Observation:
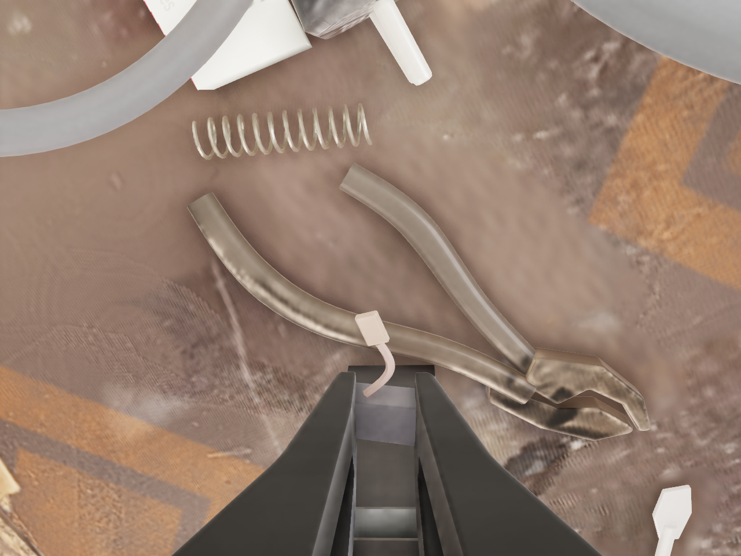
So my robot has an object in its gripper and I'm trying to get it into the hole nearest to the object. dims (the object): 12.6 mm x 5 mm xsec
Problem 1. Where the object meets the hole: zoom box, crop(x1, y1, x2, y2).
crop(220, 126, 650, 556)
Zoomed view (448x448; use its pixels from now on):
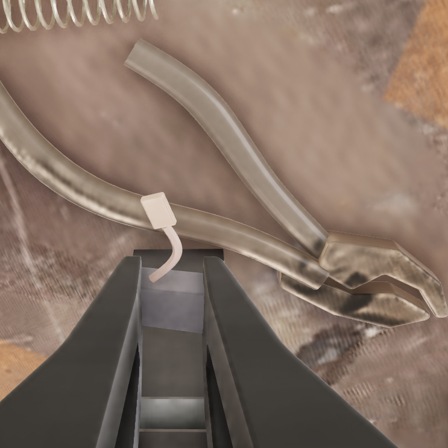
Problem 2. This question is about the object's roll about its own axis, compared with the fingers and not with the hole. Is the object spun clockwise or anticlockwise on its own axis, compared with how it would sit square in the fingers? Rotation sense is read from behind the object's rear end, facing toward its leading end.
clockwise
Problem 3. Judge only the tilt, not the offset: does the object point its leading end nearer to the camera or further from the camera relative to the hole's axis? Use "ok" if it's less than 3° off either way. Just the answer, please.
further
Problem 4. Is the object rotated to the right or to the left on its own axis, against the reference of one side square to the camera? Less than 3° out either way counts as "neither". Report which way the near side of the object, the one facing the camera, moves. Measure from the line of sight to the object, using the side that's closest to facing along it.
left
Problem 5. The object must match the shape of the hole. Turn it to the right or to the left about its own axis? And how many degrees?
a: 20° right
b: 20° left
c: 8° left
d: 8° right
d
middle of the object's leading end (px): (172, 319)
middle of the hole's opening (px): (177, 413)
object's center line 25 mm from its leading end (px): (168, 213)
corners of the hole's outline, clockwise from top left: (137, 399), (217, 399), (219, 429), (134, 428)
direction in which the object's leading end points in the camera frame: [0.04, 0.81, 0.58]
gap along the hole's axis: 21.0 mm
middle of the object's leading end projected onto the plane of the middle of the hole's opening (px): (175, 414)
